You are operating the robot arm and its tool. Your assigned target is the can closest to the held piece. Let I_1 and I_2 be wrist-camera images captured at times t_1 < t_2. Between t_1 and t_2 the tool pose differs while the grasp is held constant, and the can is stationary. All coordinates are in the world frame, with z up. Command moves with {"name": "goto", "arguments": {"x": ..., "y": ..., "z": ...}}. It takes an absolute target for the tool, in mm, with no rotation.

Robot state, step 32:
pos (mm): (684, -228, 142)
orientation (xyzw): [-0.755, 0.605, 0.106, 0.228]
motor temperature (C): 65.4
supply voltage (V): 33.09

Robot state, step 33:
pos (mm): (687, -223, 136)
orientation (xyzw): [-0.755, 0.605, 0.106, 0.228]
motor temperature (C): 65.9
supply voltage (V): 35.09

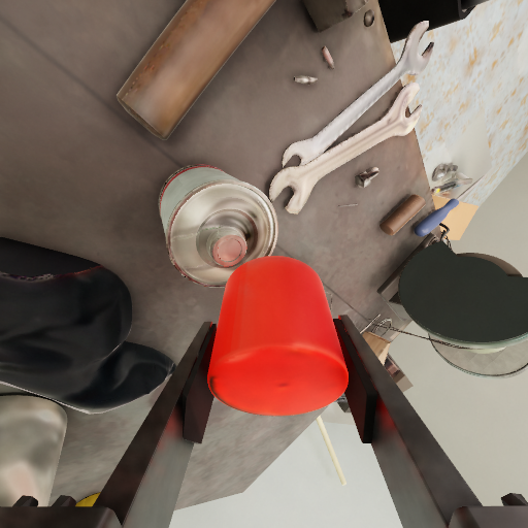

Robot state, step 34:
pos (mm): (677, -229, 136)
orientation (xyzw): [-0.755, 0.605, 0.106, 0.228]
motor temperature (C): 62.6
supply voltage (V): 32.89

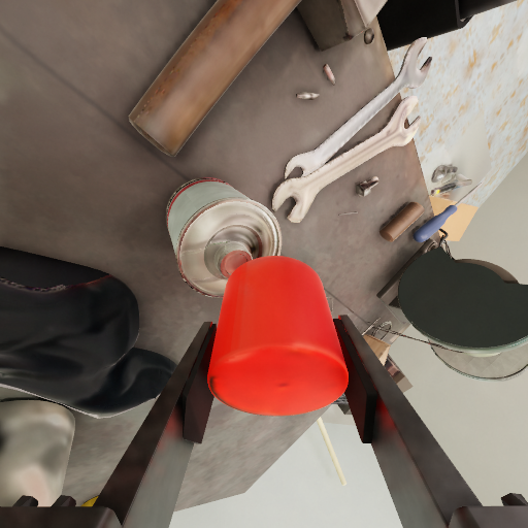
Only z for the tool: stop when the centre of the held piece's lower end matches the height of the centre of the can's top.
{"name": "goto", "arguments": {"x": 677, "y": -229, "z": 113}}
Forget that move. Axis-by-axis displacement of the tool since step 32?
(-7, -1, -6)
